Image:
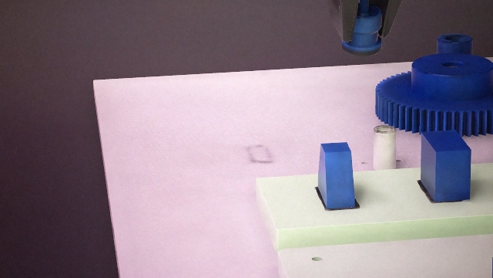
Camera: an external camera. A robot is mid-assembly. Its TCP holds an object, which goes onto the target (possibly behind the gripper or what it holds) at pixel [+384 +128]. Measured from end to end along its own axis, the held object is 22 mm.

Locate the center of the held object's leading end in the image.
(361, 47)
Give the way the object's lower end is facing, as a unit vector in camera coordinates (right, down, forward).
[-0.02, 0.87, 0.50]
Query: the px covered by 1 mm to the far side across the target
0.9
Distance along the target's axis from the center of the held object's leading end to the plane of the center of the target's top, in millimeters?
31 mm
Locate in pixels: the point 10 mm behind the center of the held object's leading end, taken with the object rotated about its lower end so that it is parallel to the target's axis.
(361, 20)
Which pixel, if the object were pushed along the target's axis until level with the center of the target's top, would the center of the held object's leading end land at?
(361, 130)
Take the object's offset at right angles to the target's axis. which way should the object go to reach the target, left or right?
right
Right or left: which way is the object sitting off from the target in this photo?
left
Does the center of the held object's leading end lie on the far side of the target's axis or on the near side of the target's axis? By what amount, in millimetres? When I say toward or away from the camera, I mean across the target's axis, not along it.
near side, 2 mm
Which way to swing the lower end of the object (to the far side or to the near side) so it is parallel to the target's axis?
near side
